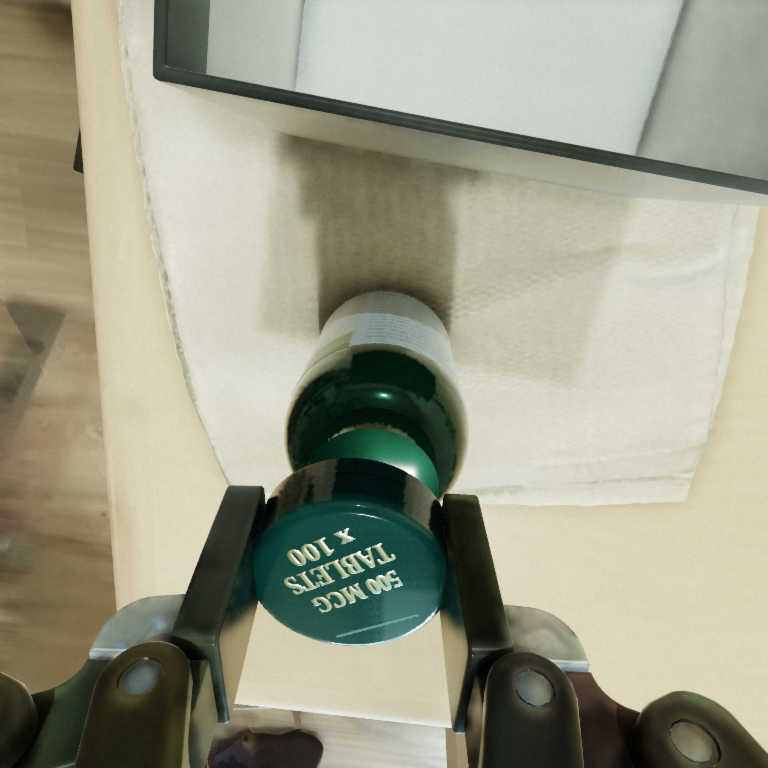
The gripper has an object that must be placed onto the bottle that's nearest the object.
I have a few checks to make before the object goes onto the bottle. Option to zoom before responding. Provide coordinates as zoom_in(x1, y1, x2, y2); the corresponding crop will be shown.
zoom_in(170, 340, 510, 680)
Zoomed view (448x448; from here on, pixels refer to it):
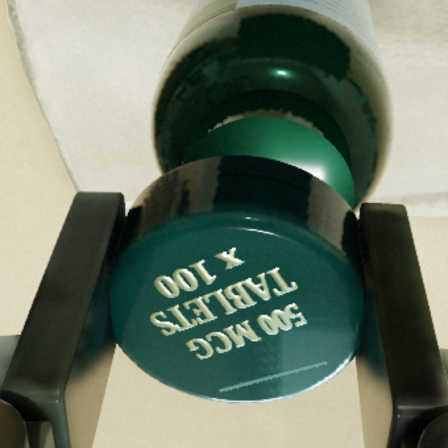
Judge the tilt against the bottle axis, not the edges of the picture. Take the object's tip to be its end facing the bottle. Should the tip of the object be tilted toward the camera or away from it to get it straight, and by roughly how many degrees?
Away from the camera, 7.4°
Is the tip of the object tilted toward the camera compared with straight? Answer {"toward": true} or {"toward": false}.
{"toward": true}
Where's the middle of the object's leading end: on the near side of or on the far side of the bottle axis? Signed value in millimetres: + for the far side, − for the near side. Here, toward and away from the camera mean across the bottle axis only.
6.3
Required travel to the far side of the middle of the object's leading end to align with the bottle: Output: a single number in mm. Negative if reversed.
-6.3
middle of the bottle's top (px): [265, 197]
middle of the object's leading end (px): [243, 252]
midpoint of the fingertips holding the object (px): [241, 238]
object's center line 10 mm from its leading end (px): [238, 299]
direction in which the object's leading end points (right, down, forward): [0.03, -0.48, 0.88]
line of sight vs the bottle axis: 32.3°
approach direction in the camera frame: [0.03, -0.36, 0.93]
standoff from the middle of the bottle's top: 7.3 mm
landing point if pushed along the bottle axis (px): [246, 226]
